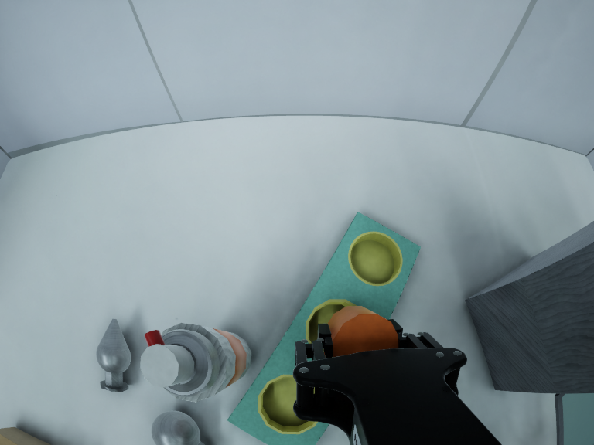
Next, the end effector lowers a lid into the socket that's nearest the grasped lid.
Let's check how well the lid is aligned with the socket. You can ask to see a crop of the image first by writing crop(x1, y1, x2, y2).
crop(280, 270, 430, 420)
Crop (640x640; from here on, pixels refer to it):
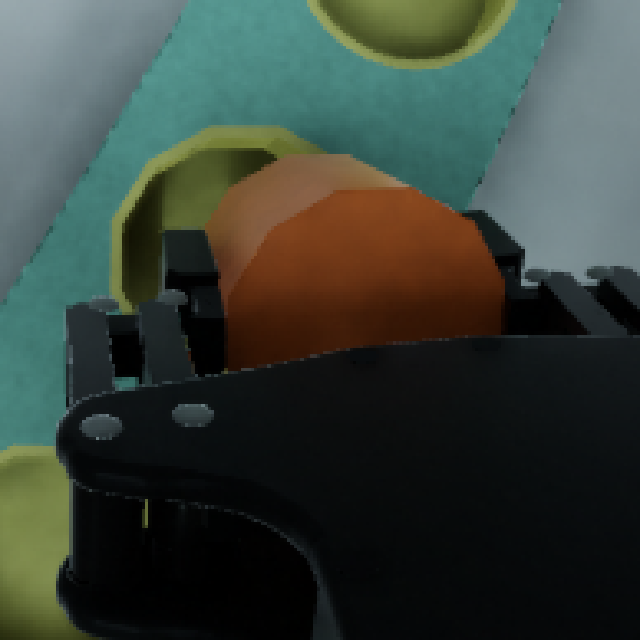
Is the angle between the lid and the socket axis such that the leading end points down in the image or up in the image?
Up
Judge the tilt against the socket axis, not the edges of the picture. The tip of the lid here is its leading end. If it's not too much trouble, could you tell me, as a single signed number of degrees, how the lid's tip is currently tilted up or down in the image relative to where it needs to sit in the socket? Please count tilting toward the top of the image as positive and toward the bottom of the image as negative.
+15.5°
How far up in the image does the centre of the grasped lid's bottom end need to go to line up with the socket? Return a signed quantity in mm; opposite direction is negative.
3.1
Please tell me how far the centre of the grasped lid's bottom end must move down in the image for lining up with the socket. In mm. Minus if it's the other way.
-3.1
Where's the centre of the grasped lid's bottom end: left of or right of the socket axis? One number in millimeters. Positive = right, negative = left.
10.4
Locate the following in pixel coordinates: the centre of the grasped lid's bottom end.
x=311, y=268
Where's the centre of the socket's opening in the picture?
x=246, y=256
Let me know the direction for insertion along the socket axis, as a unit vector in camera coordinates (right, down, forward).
[-0.03, 0.43, 0.90]
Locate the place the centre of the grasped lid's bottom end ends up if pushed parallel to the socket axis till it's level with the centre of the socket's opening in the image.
x=302, y=270
